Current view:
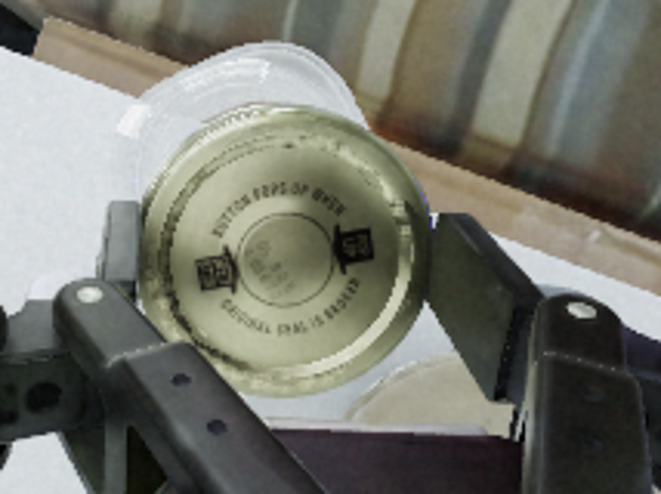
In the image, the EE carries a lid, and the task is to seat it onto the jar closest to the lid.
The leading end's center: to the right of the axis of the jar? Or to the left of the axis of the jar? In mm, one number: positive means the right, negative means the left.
9.0
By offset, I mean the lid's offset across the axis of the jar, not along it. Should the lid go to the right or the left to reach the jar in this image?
The left
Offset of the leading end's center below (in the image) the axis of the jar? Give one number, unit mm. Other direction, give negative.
17.1
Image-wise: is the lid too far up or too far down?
Too far down
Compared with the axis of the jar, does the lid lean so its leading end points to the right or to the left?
left
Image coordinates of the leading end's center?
[277, 246]
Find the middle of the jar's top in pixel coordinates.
[240, 175]
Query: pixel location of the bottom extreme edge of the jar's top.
[241, 289]
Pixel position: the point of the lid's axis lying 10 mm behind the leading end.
[285, 260]
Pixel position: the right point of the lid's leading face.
[422, 240]
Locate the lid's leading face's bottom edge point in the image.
[273, 381]
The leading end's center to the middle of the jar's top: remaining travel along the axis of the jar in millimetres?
Can't tell exactly when looking along the axis: about 12 to 33 mm. A look from the side would help.
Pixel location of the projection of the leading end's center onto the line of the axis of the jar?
[238, 172]
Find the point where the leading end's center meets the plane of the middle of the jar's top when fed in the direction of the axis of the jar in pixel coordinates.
[277, 243]
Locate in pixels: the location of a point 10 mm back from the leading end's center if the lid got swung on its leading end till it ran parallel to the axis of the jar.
[278, 249]
